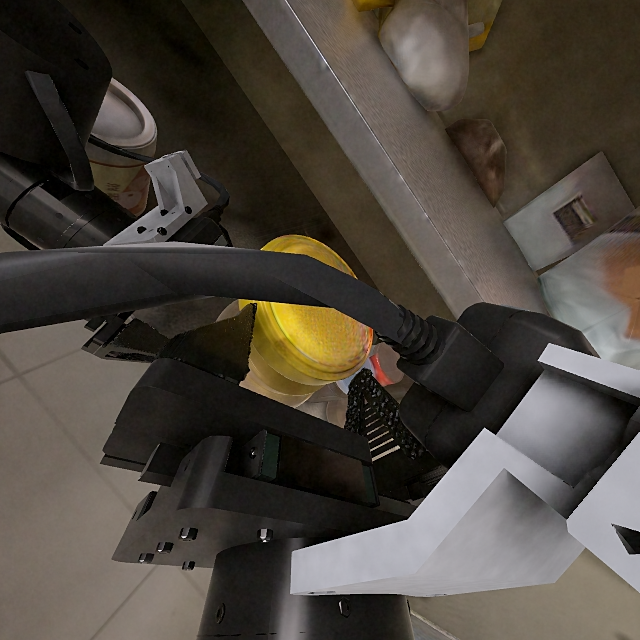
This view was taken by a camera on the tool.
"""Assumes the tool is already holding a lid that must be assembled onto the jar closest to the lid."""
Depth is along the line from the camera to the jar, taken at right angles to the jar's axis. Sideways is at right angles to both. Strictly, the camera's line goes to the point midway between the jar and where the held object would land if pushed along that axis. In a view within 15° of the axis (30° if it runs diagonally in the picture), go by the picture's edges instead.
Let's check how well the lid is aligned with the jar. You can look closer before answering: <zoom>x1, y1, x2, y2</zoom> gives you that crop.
<zoom>140, 250, 380, 490</zoom>
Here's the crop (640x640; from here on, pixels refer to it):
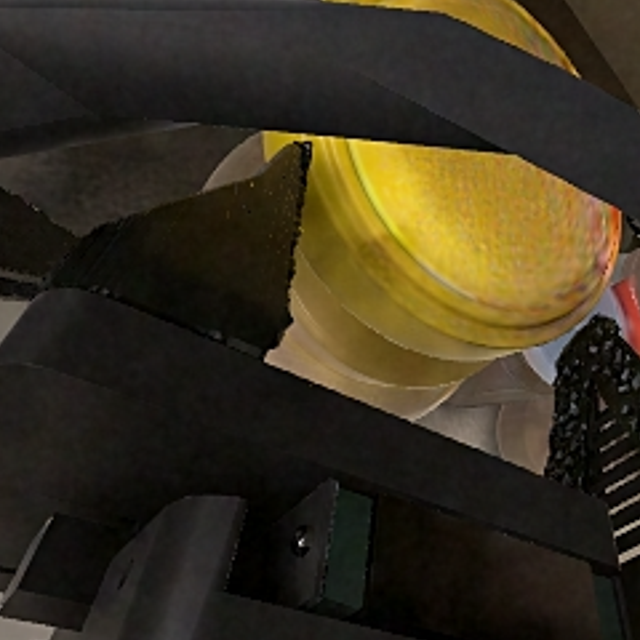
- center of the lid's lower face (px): [452, 162]
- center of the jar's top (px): [419, 222]
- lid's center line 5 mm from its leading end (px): [462, 156]
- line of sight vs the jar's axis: 37.7°
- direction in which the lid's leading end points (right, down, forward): [-0.63, 0.32, 0.70]
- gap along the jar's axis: 0.0350 m
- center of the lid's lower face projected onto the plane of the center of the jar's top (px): [395, 202]

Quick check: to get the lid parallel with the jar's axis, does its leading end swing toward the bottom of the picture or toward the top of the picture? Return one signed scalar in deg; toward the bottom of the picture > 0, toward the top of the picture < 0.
3.4

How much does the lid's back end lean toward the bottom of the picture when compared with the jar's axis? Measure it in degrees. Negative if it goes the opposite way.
3.4

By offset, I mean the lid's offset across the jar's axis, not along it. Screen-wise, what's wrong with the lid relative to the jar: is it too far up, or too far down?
It's too far up on the screen.

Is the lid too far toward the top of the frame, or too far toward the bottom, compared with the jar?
Too far toward the top

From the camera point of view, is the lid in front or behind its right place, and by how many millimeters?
In front, 3.9 mm

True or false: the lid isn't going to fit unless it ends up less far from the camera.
False
